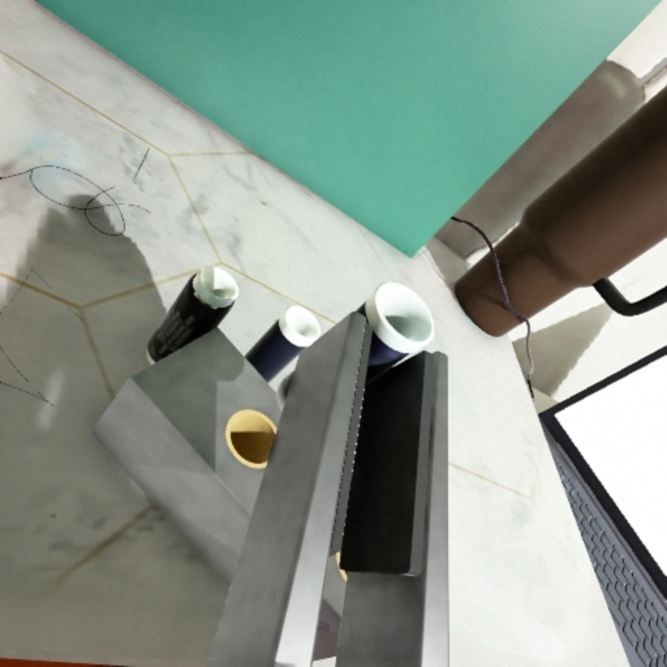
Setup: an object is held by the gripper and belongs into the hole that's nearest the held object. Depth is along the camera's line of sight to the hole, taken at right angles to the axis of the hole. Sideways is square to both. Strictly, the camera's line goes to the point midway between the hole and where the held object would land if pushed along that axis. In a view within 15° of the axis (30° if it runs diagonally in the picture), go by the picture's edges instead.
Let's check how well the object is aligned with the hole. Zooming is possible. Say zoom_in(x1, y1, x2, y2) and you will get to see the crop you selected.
zoom_in(180, 250, 510, 580)
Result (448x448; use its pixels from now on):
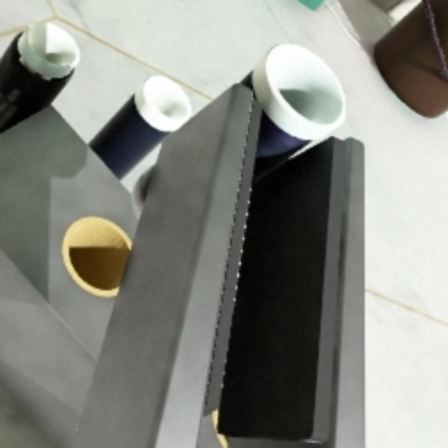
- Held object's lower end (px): [165, 203]
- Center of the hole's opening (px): [101, 255]
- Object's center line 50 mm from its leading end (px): [284, 103]
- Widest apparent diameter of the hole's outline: 73 px
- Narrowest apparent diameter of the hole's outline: 58 px
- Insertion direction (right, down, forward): [-0.61, 0.54, 0.58]
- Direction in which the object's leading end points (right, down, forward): [-0.52, 0.50, 0.70]
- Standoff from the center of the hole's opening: 29.9 mm
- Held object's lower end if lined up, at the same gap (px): [161, 206]
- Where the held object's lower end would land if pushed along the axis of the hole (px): [105, 252]
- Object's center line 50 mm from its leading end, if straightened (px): [302, 92]
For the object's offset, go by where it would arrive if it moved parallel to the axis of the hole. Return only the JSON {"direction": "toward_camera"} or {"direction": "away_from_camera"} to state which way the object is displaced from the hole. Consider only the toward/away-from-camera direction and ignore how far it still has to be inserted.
{"direction": "away_from_camera"}
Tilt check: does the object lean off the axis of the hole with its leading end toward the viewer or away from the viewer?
Away
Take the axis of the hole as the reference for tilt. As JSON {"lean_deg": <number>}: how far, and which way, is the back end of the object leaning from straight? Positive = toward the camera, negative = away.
{"lean_deg": 9}
